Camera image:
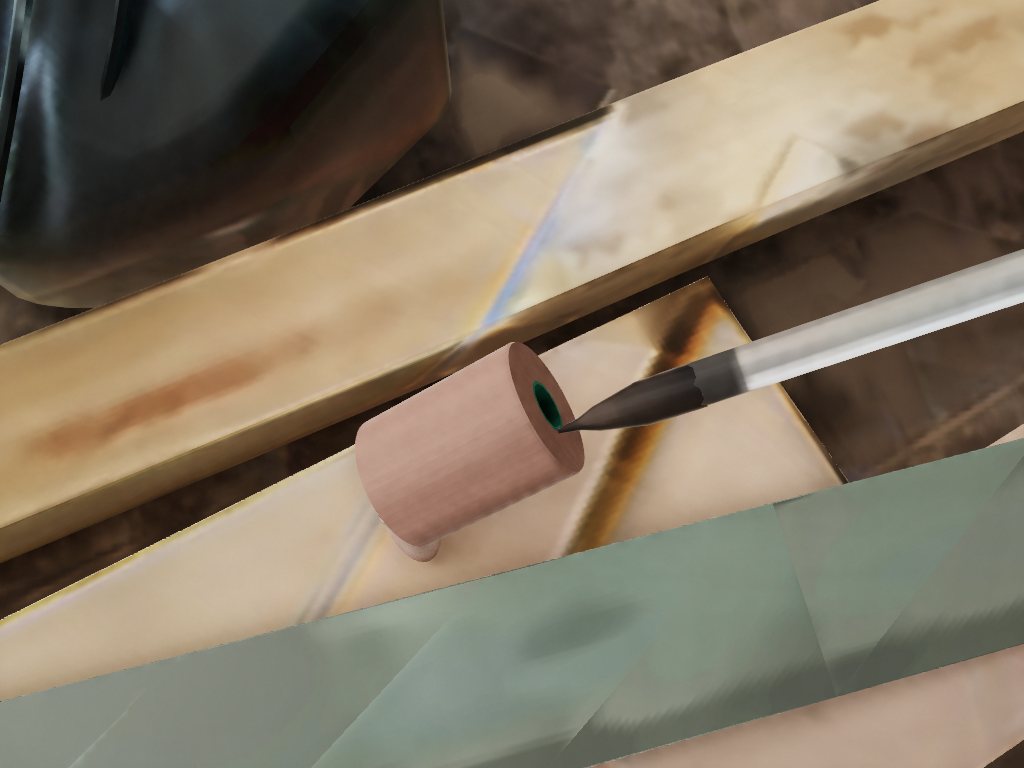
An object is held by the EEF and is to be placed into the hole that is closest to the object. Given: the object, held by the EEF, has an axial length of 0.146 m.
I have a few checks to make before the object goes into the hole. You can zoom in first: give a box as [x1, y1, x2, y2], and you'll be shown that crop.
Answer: [480, 300, 760, 580]
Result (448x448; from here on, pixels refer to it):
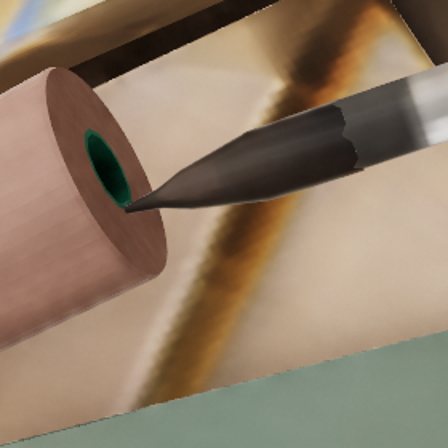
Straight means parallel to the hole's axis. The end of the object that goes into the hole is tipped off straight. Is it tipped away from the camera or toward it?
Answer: toward
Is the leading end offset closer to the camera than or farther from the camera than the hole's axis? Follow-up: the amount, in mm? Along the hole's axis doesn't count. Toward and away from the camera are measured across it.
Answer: Closer, 8.0 mm
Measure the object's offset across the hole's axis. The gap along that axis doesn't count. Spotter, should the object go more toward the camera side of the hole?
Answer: No
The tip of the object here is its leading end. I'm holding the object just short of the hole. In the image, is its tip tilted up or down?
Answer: Up
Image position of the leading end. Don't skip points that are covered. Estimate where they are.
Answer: (125,210)
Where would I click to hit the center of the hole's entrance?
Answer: (108,169)
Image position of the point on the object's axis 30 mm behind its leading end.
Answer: (399,118)
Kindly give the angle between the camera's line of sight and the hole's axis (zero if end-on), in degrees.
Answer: 73°
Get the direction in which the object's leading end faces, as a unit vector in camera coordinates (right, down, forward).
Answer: [-0.91, 0.32, 0.25]
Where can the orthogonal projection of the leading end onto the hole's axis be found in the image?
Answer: (124,161)
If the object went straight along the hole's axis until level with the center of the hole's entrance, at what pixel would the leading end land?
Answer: (108,218)
